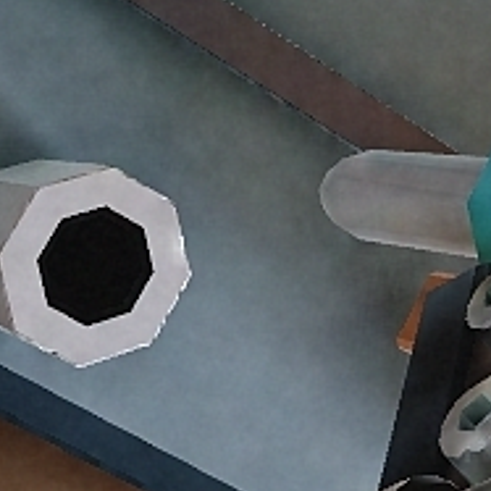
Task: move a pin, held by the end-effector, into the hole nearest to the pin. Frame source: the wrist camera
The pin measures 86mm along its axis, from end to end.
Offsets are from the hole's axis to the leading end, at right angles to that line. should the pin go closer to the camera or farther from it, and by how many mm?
closer to the camera, 18.1 mm

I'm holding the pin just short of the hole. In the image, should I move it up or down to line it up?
down

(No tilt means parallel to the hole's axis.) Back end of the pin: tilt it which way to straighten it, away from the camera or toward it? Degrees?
Toward the camera, 4.5°

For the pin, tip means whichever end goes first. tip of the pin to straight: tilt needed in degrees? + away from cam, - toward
+4.5°

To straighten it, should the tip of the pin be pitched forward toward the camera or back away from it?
The tip should be pitched back away from the camera.
